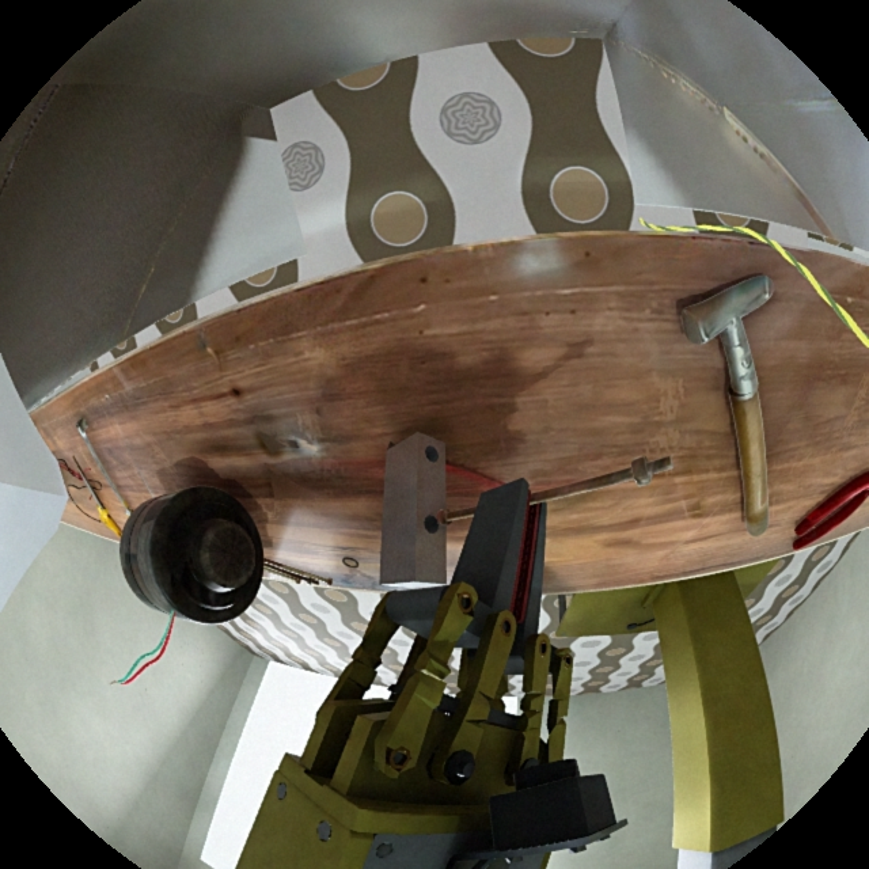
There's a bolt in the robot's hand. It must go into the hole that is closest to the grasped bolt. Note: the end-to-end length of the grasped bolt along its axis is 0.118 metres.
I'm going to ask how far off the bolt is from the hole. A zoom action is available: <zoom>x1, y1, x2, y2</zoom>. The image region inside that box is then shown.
<zoom>390, 440, 530, 580</zoom>
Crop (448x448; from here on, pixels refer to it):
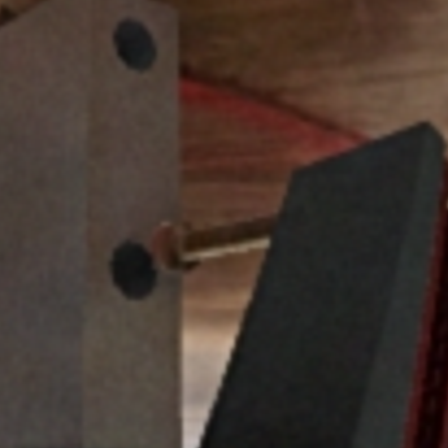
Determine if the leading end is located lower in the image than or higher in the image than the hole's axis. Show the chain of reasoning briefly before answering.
Leading end at (165, 249), hole at (133, 270)
Gap along the axis ≈ 8.8 mm
Pushed straight in, it lands at (130, 260)
Its miss has a component of 11.0 px toward the top of the picture
Scale that way ≈ 5.85 px/mm
Offset = 11.0 / 5.85 = 1.9 mm
Answer: Higher
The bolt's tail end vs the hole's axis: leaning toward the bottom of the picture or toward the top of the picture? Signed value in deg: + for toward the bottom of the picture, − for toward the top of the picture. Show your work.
Leading end at (165, 249)
10 mm back along its center line: (208, 241)
If it were straight, that would be at (208, 236)
The difference has a component of 4.6 px toward the bottom of the picture
At about 6.28 px/mm, that's 4.6 / 6.28 = 0.7 mm
Its tail end leans asin(0.7 / 10) = 4° that way, so its leading end points toward the top of the picture
Answer: 4
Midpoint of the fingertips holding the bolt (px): (395, 205)
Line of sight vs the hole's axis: 42°
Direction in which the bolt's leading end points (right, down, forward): [-0.66, 0.29, 0.70]
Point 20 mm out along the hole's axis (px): (216, 246)
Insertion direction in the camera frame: [-0.65, 0.36, 0.66]
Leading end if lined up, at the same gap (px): (168, 260)
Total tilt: 4°
